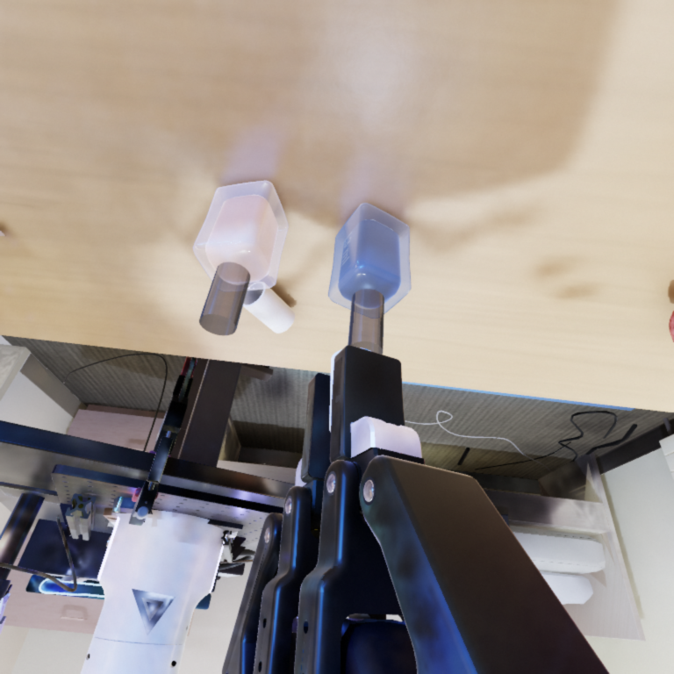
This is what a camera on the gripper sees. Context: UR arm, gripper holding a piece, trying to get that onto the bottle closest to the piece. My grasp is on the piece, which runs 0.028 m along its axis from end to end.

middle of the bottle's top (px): (365, 351)
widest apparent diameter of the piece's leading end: 47 px
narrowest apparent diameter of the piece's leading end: 24 px
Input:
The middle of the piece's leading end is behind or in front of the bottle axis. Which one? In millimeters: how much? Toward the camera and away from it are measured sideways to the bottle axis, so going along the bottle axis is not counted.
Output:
behind, 0.4 mm
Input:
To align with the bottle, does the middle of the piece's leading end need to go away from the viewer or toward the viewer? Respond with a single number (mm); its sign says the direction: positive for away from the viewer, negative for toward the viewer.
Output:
-0.4
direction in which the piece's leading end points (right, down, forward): [0.03, -0.82, 0.57]
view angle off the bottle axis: 57.4°
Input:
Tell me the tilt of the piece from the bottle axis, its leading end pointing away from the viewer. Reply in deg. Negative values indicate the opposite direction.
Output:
0.1
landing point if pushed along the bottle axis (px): (355, 351)
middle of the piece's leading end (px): (354, 359)
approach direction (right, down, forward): [0.09, -0.82, 0.56]
